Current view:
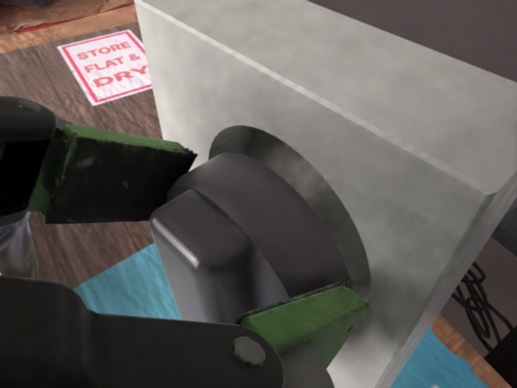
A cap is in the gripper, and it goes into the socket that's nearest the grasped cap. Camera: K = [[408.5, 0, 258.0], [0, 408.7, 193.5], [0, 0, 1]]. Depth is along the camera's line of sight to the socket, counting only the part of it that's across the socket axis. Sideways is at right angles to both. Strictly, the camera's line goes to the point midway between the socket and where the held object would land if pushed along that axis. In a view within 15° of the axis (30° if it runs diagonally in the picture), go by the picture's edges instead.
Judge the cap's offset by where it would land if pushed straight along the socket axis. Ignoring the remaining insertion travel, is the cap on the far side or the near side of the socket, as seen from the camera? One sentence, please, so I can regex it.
It is on the far side.
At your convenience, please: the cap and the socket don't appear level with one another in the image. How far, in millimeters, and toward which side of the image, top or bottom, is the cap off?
Toward the bottom, 3.1 mm
